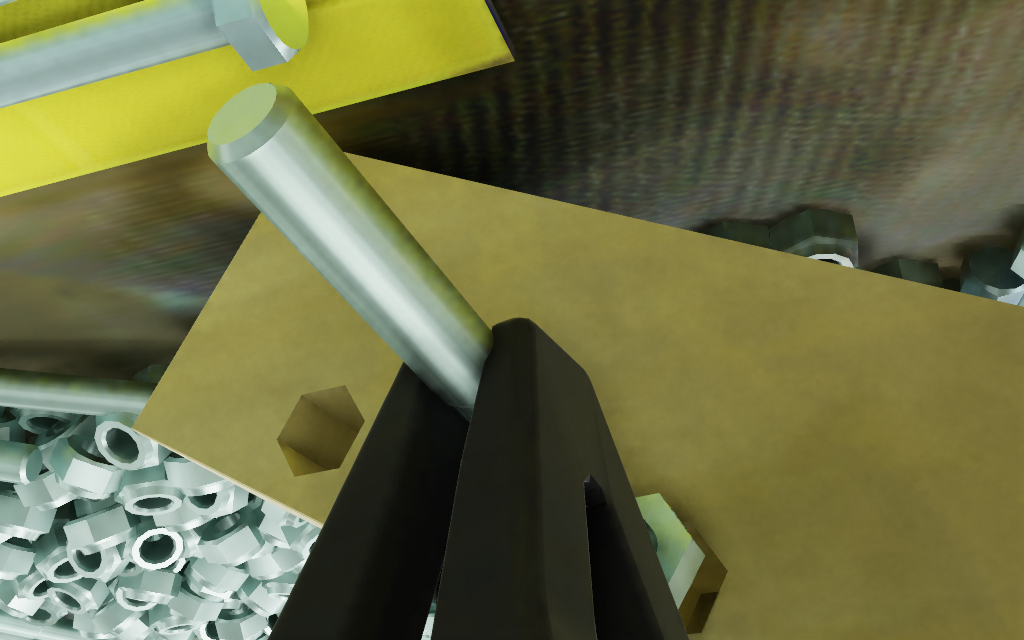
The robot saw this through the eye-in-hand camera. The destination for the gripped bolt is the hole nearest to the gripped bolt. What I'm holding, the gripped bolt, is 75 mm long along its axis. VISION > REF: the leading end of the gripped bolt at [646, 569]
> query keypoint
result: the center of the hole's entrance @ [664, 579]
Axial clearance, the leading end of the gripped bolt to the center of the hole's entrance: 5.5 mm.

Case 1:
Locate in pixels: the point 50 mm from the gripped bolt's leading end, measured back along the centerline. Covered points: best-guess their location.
[425, 320]
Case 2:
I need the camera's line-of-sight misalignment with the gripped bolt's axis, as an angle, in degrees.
34°
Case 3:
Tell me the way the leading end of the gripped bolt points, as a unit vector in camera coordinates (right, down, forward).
[0.46, 0.58, 0.67]
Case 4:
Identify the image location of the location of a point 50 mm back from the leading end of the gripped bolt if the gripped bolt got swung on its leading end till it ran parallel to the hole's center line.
[448, 403]
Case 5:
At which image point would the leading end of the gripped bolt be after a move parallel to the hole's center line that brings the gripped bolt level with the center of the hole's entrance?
[661, 581]
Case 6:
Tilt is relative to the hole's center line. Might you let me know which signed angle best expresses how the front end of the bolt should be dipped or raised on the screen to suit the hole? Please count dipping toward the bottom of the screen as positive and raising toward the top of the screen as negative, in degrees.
-10°
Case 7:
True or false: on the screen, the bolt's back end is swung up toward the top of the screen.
True
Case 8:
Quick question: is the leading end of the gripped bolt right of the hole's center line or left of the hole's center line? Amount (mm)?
left, 0.4 mm
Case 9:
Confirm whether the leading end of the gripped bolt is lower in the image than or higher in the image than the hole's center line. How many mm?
lower, 0.1 mm
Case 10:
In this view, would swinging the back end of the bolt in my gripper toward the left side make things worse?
Yes
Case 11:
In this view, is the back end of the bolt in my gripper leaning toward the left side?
Yes
